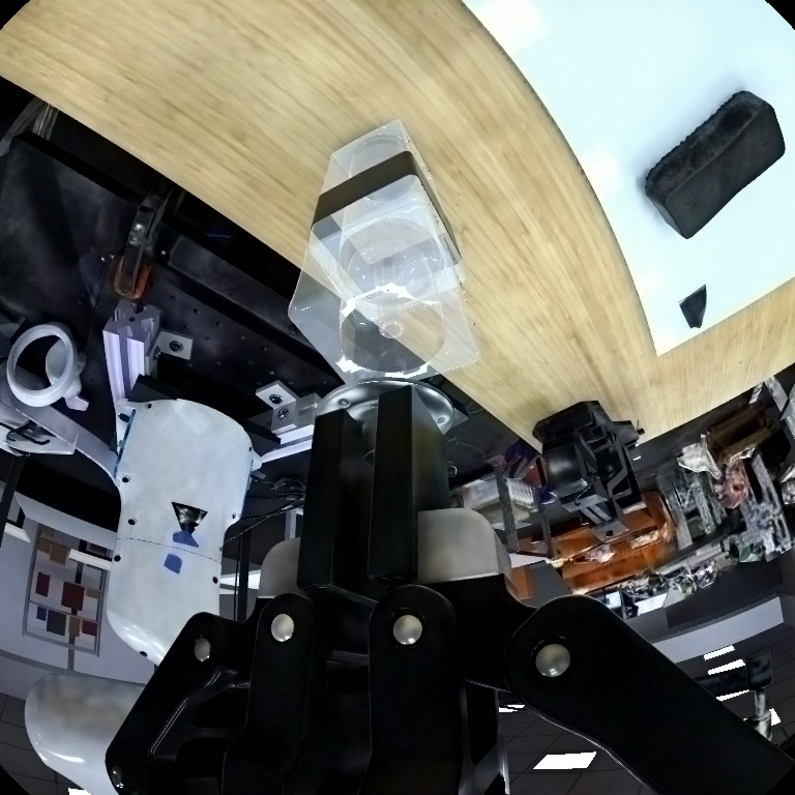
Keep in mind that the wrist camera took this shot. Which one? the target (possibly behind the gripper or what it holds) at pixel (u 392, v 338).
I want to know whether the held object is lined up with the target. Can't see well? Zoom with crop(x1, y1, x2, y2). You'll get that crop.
crop(190, 150, 550, 510)
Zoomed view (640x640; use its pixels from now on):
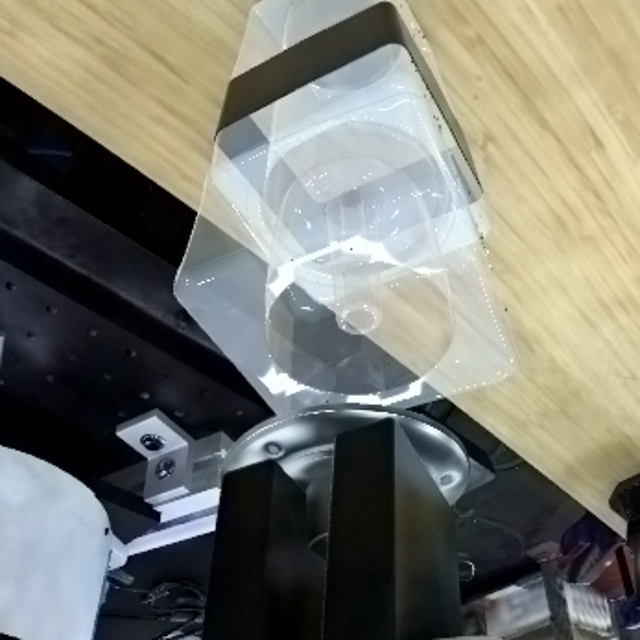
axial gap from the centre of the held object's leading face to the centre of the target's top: 31.4 mm
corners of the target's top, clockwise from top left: (162, 288), (454, 177), (525, 379), (297, 443)
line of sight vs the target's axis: 45.9 deg
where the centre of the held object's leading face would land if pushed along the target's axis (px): (338, 308)
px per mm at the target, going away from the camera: 4.2
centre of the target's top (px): (360, 335)
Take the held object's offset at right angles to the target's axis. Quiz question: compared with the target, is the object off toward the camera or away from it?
Toward it
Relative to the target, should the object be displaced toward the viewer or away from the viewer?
Away from the viewer
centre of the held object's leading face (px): (345, 479)
